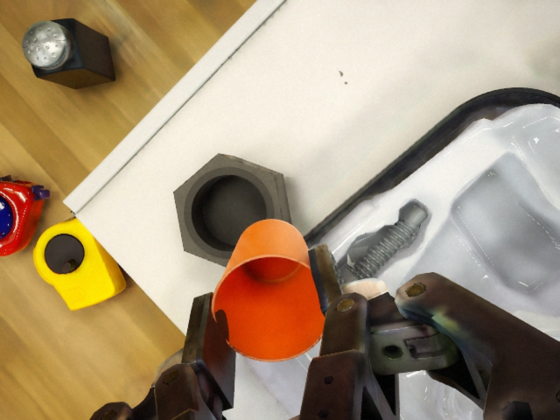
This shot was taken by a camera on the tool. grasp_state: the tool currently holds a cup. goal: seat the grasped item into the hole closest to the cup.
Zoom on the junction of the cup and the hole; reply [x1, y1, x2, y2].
[130, 90, 420, 380]
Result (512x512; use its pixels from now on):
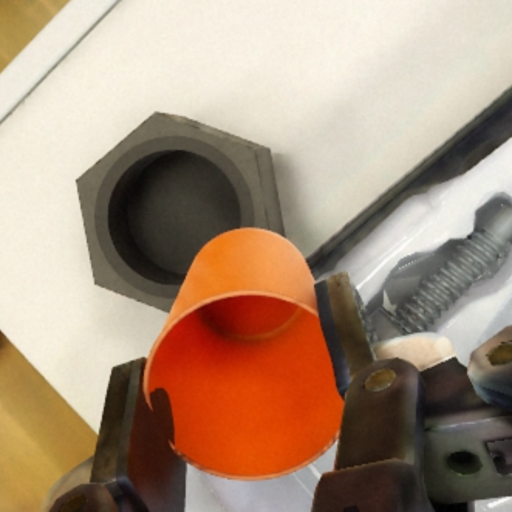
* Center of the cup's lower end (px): (249, 284)
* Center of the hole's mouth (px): (173, 217)
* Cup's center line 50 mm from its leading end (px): (248, 386)
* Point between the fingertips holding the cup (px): (249, 352)
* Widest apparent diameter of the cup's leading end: 123 px
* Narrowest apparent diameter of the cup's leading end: 114 px
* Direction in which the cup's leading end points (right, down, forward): [-0.01, -0.32, 0.95]
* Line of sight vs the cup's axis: 23 degrees
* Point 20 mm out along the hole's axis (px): (157, 223)
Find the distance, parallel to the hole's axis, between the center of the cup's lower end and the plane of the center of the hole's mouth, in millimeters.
Hard to tell from nearly end-on: probably 17 to 44 mm. A side view would help.
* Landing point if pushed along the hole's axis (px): (259, 271)
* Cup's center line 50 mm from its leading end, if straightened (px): (218, 323)
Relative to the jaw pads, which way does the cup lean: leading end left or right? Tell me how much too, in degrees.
Left, 1 degree
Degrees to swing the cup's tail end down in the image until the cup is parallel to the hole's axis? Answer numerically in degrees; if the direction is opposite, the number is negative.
-14
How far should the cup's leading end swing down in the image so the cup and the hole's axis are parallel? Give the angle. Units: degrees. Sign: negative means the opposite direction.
14
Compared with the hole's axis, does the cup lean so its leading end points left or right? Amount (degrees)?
Left, 6 degrees
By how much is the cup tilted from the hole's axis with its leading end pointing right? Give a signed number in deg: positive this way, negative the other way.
-6
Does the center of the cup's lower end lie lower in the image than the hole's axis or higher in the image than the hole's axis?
Lower
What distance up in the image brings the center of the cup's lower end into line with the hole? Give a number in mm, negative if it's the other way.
14
